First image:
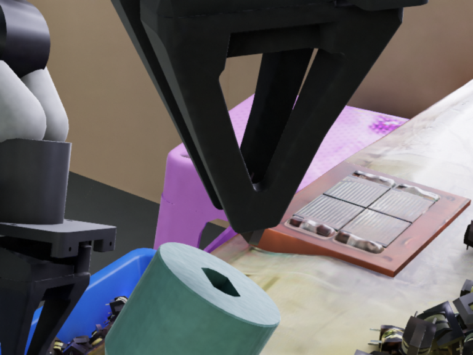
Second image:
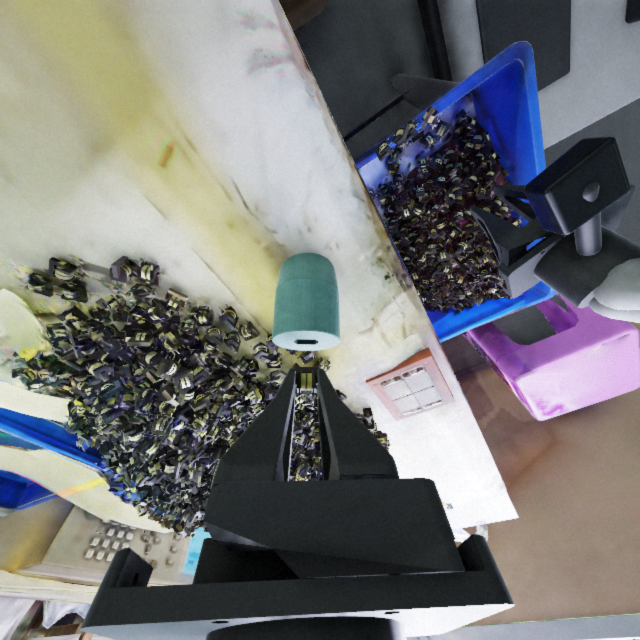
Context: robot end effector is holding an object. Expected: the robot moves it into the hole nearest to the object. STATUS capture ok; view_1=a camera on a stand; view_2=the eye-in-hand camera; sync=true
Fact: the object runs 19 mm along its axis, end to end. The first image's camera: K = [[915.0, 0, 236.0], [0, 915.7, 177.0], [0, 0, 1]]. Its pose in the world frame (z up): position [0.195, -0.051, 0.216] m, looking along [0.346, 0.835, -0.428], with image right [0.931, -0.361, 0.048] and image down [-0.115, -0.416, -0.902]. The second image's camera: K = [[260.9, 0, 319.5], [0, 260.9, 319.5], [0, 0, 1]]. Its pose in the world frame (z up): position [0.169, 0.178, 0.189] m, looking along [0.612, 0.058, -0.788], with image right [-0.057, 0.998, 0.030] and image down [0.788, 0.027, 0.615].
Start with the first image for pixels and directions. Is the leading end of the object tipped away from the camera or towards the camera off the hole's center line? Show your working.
If it were straight, the object would be seen about 76° from end-on
It's seen about 72° from end-on
Its back end leans 76 - 72 = 4° towards the camera, so its leading end points away from the camera
Answer: away
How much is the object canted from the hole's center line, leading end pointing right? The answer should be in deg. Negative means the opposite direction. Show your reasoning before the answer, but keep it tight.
Leading end at (243, 233)
10 mm back along its center line: (256, 205)
If it were straight, that would be at (259, 206)
The difference has a component of 3.9 px left
At about 3.23 px/mm, that's 3.9 / 3.23 = 1.2 mm
Its back end leans asin(1.2 / 10) = 7° that way, so its leading end points right
Answer: 7
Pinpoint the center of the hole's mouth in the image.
(220, 282)
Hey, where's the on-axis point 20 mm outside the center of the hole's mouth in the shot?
(253, 229)
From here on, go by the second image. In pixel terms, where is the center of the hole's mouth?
(306, 342)
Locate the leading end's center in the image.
(306, 367)
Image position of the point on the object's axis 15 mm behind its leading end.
(306, 391)
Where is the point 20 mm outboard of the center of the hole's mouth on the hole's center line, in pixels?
(305, 372)
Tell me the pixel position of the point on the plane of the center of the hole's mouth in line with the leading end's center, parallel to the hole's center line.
(307, 341)
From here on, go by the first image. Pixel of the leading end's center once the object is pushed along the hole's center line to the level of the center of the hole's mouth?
(215, 279)
